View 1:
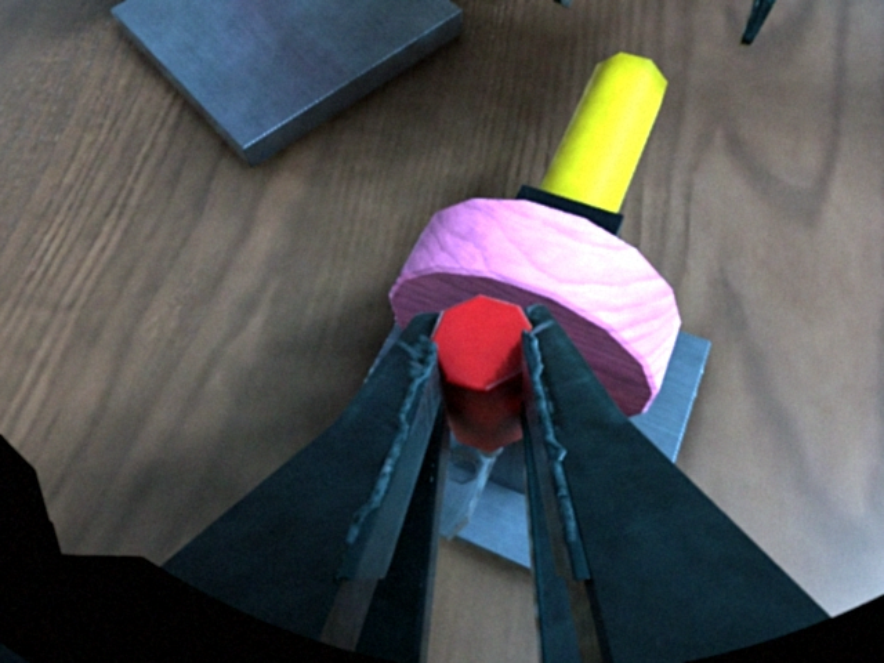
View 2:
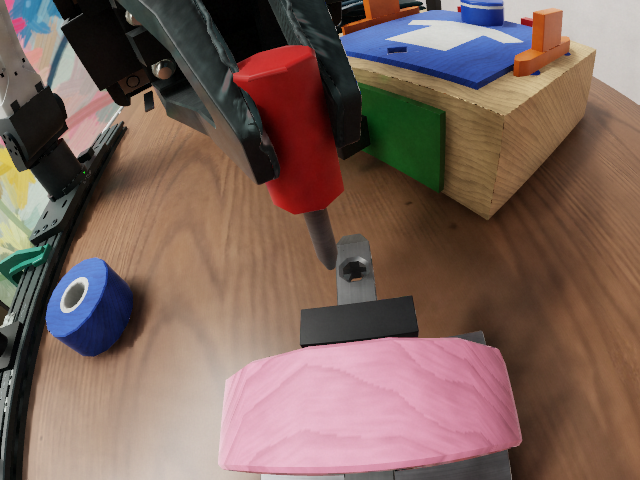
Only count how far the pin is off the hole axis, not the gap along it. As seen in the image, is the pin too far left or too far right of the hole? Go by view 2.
Too far left
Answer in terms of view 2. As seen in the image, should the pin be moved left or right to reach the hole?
Right
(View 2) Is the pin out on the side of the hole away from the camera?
No
